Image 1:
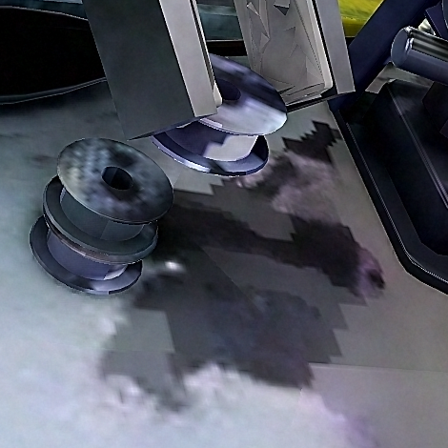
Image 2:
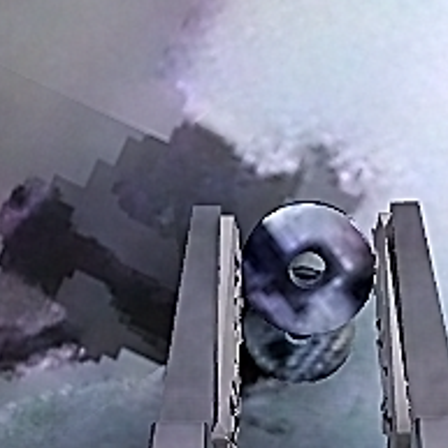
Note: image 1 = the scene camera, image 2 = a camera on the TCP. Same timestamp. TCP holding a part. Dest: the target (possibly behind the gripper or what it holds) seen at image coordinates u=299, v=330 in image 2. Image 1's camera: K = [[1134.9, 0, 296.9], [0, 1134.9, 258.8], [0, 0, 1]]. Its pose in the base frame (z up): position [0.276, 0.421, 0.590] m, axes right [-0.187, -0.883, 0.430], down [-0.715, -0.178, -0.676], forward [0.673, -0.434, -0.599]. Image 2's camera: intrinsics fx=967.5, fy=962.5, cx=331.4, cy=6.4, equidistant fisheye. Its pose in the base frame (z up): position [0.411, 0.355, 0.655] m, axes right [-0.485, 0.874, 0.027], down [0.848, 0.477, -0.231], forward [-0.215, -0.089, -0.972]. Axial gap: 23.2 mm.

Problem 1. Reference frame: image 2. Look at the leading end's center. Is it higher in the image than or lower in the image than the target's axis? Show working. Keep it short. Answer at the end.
Leading end at [307, 263], target at [299, 330]
Gap along the axis ≈ 23.2 mm
Pushed straight on, it lands at [307, 259]
Its miss has a component of 70.4 px toward the top of the picture
Scale that way ≈ 5.03 px/mm
Offset = 70.4 / 5.03 = 14.0 mm
Answer: higher
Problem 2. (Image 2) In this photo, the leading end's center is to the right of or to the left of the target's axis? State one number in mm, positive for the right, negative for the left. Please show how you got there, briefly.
Leading end at [307, 263], target at [299, 330]
Gap along the axis ≈ 23.2 mm
Pushed straight on, it lands at [307, 259]
Its miss has a component of 8.0 px to the right
Scale that way ≈ 5.14 px/mm
Offset = 8.0 / 5.14 = 1.6 mm
Answer: 1.6
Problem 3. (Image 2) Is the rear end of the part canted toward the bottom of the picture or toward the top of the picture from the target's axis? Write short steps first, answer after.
Leading end at [307, 263]
10 mm back along its center line: [307, 271]
If it were straight, that would be at [307, 265]
The difference has a component of 5.6 px toward the bottom of the picture
At about 6.11 px/mm, that's 5.6 / 6.11 = 0.9 mm
Its rear end leans asin(0.9 / 10) = 5° that way, so its leading end points toward the top of the picture
Answer: down
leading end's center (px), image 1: [204, 135]
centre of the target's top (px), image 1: [117, 178]
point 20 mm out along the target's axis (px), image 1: [157, 92]
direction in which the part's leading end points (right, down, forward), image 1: [-0.37, 0.74, 0.56]
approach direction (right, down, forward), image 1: [-0.43, 0.68, 0.60]
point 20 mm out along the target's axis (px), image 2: [298, 341]
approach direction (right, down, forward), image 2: [-0.03, 0.23, 0.97]
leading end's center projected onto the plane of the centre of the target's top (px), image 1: [153, 234]
